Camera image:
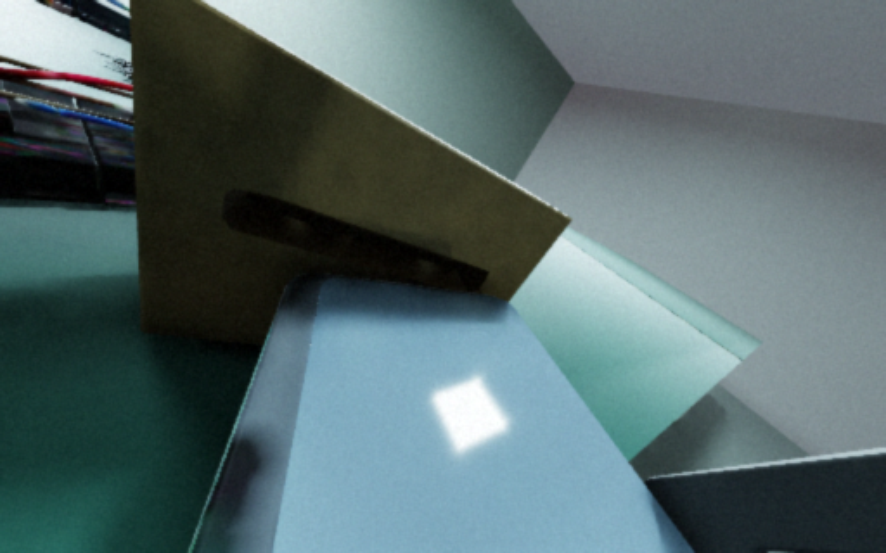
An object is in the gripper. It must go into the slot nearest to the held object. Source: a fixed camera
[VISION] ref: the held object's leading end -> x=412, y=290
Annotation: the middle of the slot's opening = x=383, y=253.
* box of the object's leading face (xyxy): [302, 270, 494, 305]
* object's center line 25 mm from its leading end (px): x=427, y=343
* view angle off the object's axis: 39°
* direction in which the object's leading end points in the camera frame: [-0.26, -0.56, 0.79]
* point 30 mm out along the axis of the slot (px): x=393, y=320
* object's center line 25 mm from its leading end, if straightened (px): x=427, y=344
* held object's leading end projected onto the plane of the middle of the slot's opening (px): x=412, y=290
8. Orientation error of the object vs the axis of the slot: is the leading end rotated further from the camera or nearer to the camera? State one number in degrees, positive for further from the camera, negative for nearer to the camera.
+1
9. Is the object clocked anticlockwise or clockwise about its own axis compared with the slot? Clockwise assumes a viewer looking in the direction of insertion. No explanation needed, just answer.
anticlockwise
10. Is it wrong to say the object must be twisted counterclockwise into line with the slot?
Yes
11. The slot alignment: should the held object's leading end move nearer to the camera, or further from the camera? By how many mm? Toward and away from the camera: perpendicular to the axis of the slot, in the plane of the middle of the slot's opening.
17.3 mm nearer
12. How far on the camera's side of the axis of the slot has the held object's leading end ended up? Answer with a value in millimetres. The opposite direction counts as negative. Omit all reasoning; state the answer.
-17.3
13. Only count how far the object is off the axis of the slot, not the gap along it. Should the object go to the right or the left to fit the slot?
It should go to the left.
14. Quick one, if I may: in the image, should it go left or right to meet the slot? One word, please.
left
